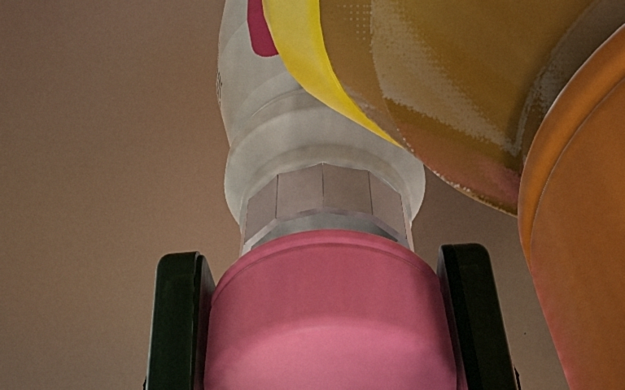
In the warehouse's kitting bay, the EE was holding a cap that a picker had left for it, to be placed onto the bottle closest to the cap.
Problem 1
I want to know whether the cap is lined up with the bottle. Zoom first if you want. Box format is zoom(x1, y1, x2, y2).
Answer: zoom(200, 50, 540, 390)
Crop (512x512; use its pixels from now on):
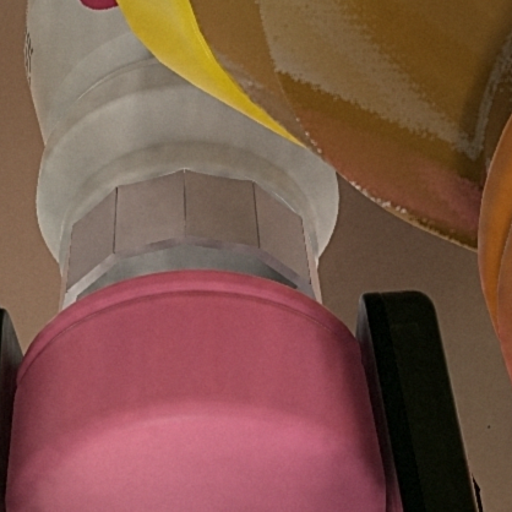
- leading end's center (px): (192, 392)
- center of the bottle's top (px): (190, 335)
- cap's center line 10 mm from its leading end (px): (195, 465)
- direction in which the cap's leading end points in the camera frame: [-0.01, -0.64, 0.76]
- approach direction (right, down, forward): [0.00, -0.66, 0.75]
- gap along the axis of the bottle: 14.0 mm
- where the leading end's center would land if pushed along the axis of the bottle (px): (190, 303)
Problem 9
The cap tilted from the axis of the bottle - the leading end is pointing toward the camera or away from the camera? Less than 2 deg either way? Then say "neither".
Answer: neither
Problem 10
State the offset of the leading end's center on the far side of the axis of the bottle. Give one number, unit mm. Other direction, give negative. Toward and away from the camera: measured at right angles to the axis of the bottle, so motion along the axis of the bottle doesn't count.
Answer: -5.8
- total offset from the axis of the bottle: 5.8 mm
